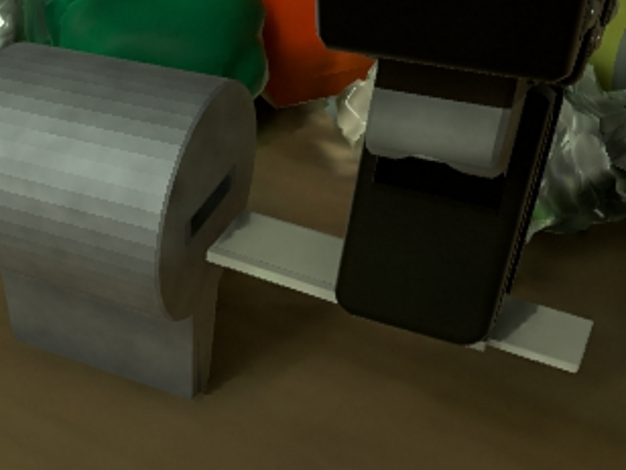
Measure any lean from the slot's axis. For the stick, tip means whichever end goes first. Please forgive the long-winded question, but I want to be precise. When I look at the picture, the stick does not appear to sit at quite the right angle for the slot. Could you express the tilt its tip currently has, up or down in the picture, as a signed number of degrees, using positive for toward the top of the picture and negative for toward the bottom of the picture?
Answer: +3°
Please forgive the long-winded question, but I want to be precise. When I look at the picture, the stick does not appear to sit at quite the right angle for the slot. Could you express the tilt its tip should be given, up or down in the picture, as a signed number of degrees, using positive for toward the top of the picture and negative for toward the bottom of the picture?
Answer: -3°
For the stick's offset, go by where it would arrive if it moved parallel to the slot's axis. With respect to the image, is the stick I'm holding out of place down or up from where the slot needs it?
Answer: down
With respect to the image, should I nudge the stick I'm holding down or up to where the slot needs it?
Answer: up
